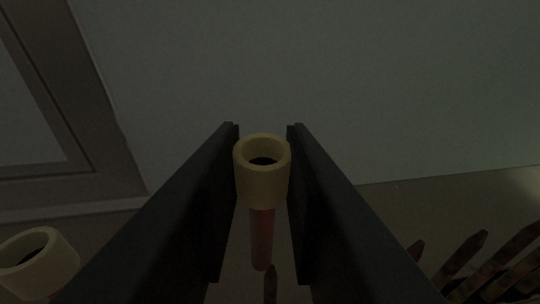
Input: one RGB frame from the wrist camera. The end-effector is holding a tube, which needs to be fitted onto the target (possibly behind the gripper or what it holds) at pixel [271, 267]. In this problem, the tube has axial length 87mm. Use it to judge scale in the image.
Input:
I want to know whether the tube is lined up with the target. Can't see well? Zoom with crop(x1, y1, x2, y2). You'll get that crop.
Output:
crop(200, 194, 310, 304)
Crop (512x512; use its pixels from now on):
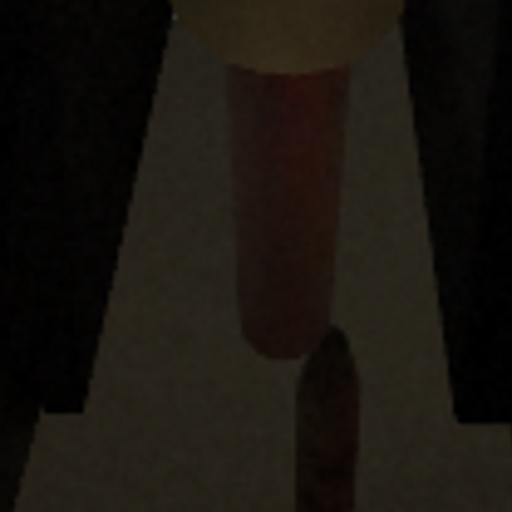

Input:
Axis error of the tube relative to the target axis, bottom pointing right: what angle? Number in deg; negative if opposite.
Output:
-1

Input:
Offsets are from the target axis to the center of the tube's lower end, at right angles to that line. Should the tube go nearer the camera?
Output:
Yes

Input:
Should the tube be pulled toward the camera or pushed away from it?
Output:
pulled

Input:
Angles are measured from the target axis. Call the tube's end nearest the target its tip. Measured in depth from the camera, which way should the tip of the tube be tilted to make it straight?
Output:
Toward the camera

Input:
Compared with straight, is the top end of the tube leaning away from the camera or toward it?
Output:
Toward
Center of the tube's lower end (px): (285, 311)
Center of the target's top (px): (331, 341)
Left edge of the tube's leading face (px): (238, 310)
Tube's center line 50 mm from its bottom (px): (288, 81)
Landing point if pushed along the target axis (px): (285, 314)
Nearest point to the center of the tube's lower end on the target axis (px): (331, 338)
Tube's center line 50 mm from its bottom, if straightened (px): (284, 44)
